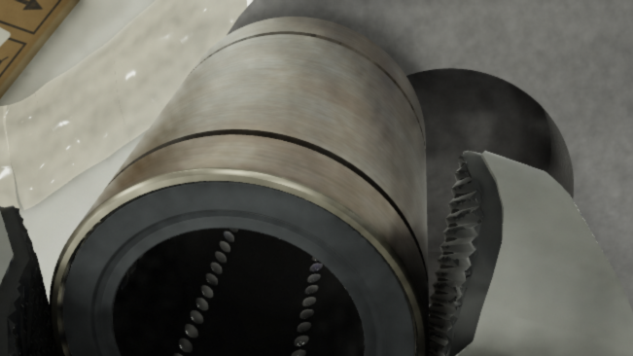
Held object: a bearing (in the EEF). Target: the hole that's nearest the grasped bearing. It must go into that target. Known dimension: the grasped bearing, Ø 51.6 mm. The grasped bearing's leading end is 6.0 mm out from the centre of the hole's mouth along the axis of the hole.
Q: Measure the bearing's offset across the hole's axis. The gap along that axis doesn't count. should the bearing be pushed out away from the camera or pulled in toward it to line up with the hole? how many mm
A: pushed out away from the camera, 7.0 mm

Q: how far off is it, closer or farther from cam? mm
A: closer, 7.0 mm

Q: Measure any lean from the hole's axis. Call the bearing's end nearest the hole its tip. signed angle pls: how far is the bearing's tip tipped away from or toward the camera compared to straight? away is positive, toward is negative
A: -9°

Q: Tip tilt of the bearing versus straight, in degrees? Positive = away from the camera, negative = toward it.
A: -9°

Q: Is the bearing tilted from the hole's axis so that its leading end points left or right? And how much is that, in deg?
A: Left, 2°

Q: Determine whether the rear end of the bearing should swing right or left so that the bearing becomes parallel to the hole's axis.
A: Left

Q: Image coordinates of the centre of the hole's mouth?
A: (446, 192)

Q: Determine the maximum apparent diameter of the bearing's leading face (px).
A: 250 px

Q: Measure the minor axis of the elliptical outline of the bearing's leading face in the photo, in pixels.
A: 228 px

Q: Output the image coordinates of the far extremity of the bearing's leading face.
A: (283, 244)

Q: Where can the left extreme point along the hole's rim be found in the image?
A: (325, 168)

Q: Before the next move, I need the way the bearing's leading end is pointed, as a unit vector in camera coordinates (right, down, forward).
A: [0.10, -0.47, 0.88]

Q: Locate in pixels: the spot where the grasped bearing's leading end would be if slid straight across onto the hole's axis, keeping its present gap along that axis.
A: (447, 200)

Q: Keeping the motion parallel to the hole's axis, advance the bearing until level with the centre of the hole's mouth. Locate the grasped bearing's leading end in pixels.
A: (303, 132)
